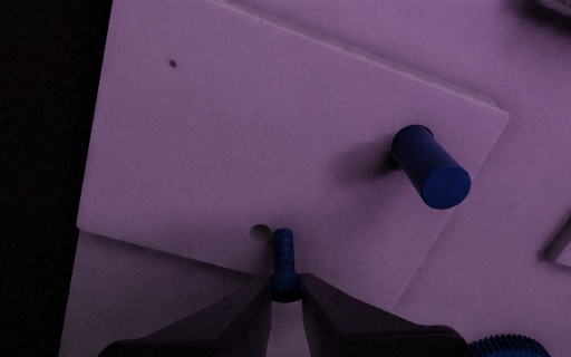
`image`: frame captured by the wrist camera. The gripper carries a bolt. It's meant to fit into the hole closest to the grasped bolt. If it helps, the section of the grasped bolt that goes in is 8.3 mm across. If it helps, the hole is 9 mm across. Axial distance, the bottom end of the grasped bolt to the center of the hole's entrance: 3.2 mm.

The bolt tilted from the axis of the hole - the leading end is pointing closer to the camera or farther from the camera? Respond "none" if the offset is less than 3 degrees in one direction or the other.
closer
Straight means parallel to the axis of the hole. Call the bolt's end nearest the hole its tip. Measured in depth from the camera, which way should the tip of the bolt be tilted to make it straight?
Away from the camera
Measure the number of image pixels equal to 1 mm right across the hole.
2.3
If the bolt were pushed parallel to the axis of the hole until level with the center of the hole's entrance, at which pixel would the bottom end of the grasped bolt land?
[283, 228]
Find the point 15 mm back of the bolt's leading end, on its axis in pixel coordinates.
[285, 265]
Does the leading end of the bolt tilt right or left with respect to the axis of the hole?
left
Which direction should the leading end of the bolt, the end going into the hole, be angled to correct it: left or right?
right
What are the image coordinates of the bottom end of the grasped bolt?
[283, 232]
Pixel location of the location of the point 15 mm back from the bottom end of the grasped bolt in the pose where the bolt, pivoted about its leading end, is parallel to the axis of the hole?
[284, 254]
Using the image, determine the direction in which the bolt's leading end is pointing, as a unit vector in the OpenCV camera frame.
[-0.05, -0.79, 0.61]
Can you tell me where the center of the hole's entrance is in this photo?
[260, 233]
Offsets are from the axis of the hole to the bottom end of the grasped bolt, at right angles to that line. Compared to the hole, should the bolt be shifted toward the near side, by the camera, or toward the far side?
Toward the far side, 2.3 mm.
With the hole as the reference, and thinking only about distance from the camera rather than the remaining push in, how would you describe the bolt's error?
Closer to the camera than the target
